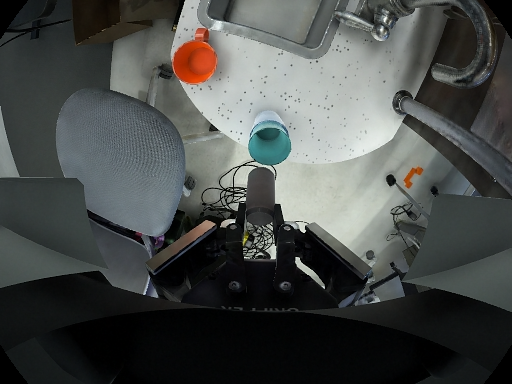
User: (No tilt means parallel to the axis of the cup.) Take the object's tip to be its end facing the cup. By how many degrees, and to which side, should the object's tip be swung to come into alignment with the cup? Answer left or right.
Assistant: 3 degrees, left

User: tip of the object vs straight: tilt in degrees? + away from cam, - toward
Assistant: -13°

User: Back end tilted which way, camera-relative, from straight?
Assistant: Away from the camera.

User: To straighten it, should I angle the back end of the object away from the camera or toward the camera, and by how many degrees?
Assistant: Toward the camera, 13 degrees

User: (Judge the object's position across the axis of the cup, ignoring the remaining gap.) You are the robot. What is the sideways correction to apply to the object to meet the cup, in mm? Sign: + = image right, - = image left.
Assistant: +10.4 mm

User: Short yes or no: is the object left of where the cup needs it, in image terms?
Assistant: Yes

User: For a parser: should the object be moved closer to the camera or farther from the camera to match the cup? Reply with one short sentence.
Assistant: It should be moved closer to the camera.
